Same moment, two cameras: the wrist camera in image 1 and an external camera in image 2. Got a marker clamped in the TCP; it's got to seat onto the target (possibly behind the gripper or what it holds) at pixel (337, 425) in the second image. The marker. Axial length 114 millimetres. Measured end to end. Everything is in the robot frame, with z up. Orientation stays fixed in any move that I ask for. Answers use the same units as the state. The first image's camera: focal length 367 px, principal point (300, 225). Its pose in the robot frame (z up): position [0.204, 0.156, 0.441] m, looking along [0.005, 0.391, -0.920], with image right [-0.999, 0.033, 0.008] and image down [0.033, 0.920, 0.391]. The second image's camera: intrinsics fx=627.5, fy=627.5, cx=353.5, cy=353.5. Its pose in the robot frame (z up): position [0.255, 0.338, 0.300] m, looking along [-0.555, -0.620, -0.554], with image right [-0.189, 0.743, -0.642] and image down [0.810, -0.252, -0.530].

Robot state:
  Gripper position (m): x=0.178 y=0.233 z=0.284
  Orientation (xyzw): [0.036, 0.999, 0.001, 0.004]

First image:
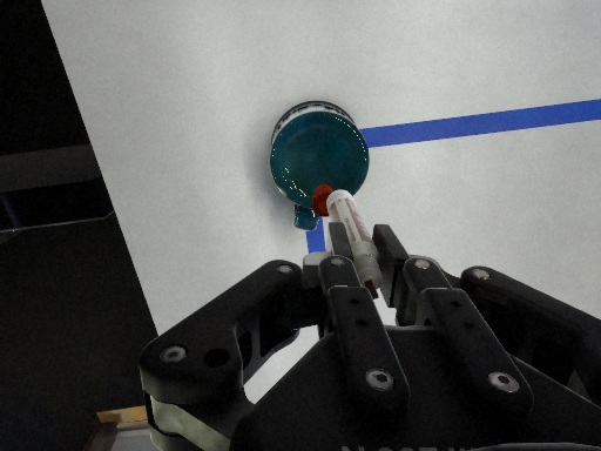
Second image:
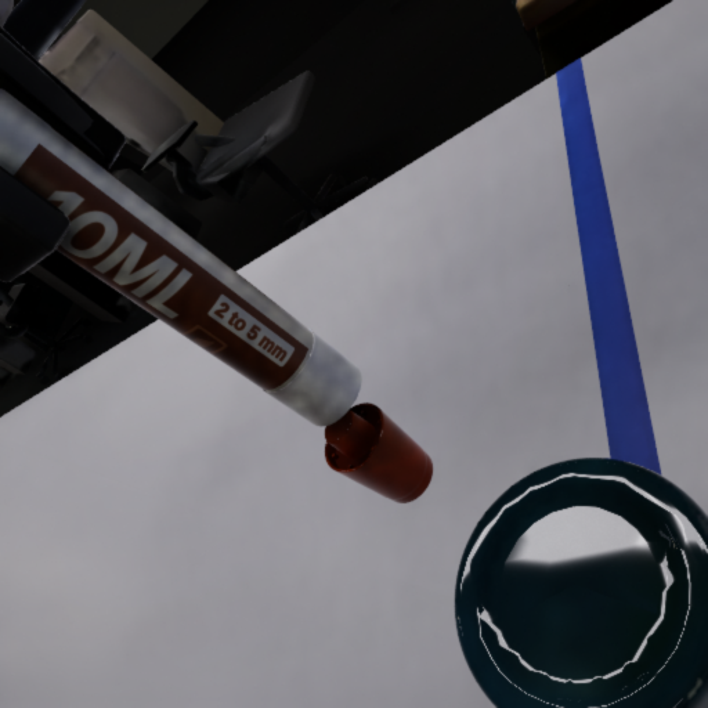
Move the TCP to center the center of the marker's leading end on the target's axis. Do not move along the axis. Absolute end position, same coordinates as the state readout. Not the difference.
x=0.187 y=0.236 z=0.284
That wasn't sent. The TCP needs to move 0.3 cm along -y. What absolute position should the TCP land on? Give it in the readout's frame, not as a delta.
x=0.178 y=0.230 z=0.284
